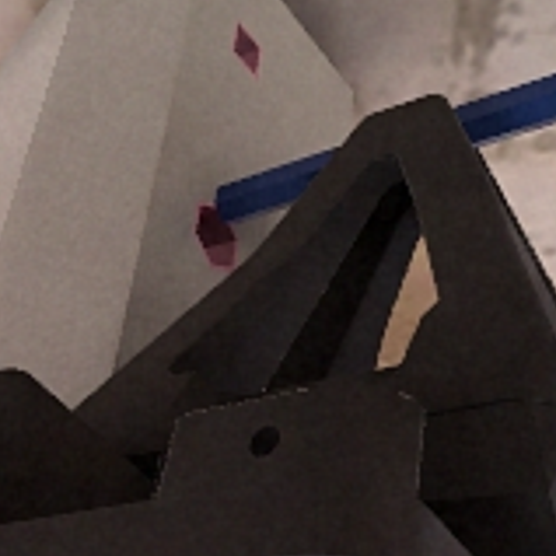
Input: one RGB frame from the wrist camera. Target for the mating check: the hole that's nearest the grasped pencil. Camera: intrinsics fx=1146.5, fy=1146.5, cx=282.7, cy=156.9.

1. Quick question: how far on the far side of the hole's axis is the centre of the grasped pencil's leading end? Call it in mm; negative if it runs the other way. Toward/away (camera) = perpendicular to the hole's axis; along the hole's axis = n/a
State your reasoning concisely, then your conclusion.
Leading end at (226, 205), hole at (216, 236)
Gap along the axis ≈ 1.8 mm
Pushed straight in, it lands at (217, 208)
Its miss has a component of 9.0 px further from the camera
Scale that way ≈ 3.01 px/mm
Offset = 9.0 / 3.01 = 3.0 mm
Answer: 3.0
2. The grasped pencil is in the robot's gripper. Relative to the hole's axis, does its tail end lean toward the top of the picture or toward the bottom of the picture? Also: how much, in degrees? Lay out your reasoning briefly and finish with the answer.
Leading end at (226, 205)
50 mm back along its center line: (495, 118)
If it were straight, that would be at (496, 118)
The difference has a component of 0.0 px toward the top of the picture
At about 6.57 px/mm, that's 0.0 / 6.57 = 0.0 mm
Its tail end leans asin(0.0 / 50) = 0° that way
Answer: 0 degrees
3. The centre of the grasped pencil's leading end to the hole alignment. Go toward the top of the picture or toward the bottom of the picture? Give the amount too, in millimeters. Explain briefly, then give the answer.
Leading end at (226, 205), hole at (216, 236)
Gap along the axis ≈ 1.8 mm
Pushed straight in, it lands at (217, 208)
Its miss has a component of 26.1 px toward the top of the picture
Scale that way ≈ 5.83 px/mm
Offset = 26.1 / 5.83 = 4.5 mm
Answer: 4.5 mm down
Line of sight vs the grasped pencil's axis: 59 degrees
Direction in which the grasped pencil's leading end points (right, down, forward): [-0.84, 0.28, 0.46]
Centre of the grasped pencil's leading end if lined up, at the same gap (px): (225, 233)
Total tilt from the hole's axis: 1 degree
